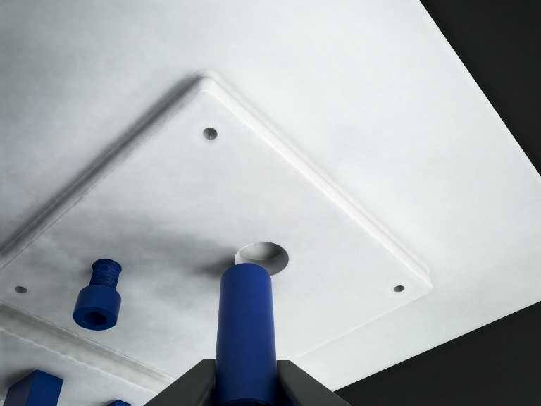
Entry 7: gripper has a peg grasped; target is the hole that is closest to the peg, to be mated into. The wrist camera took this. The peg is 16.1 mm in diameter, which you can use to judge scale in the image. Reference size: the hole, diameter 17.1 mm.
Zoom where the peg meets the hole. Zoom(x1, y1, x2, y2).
zoom(80, 106, 380, 406)
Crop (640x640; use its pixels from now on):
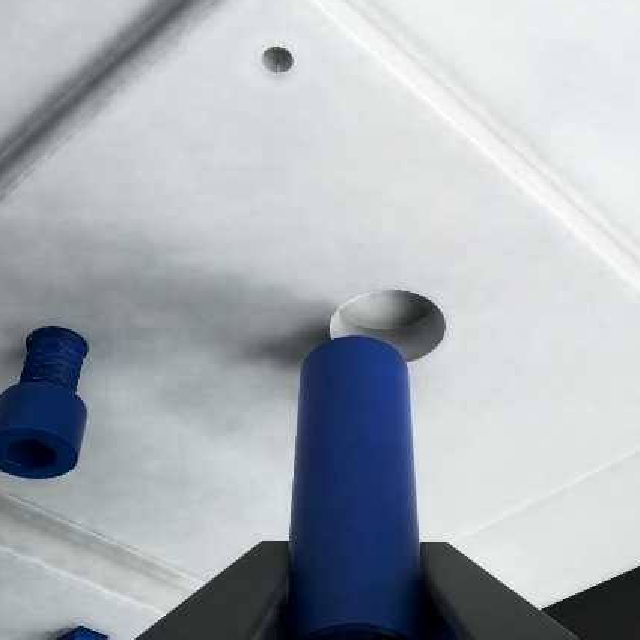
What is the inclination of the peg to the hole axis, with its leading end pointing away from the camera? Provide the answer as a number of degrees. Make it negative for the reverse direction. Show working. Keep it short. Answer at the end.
If it were straight, the peg would be seen about 52° from end-on
It's seen about 41° from end-on
Its tail end leans 52 - 41 = 11° closer to the camera, so its leading end points farther from the camera
=> +11
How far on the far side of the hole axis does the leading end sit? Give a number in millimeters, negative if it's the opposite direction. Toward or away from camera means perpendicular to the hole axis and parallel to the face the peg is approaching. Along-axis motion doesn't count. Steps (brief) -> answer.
Leading end at (354, 375), hole at (387, 329)
Gap along the axis ≈ 6.5 mm
Pushed straight in, it lands at (354, 341)
Its miss has a component of 11.1 px farther from the camera
Scale that way ≈ 4.28 px/mm
Offset = 11.1 / 4.28 = 2.6 mm
=> +2.6
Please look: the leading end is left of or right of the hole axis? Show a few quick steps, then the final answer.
Leading end at (354, 375), hole at (387, 329)
Gap along the axis ≈ 6.5 mm
Pushed straight in, it lands at (354, 341)
Its miss has a component of 33.9 px left
Scale that way ≈ 6.61 px/mm
Offset = 33.9 / 6.61 = 5.1 mm
=> Left
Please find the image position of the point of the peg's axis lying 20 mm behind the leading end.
(354, 476)
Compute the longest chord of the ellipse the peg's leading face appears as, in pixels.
109
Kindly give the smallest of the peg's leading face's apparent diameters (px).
82
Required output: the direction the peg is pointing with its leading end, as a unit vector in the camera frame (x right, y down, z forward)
[-0.04, -0.53, 0.84]
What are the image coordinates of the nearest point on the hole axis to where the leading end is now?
(389, 363)
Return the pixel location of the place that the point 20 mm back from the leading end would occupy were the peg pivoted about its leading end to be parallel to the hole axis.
(356, 494)
